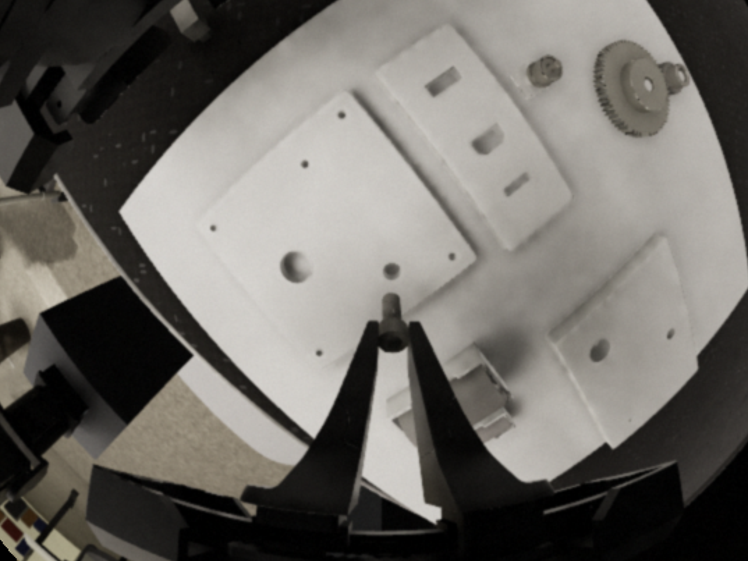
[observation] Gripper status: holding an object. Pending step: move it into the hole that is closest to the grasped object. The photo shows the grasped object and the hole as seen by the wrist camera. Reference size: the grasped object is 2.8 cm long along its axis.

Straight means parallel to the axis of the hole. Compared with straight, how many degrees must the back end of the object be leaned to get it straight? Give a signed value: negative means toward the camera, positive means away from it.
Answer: -16°
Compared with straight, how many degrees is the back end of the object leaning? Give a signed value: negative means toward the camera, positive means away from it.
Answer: +16°
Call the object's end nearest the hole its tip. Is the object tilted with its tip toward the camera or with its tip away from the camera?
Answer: It's tilted 16° with its tip toward the camera.
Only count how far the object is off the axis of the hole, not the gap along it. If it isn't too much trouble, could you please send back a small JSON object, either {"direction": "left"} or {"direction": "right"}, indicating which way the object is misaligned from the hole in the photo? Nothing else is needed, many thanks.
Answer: {"direction": "left"}
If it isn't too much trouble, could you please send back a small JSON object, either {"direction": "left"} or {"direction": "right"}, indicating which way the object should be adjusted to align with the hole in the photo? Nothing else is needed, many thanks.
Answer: {"direction": "right"}
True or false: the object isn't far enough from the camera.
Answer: False
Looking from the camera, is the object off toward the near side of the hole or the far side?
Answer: Far side
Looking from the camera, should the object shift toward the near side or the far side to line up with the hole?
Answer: Near side
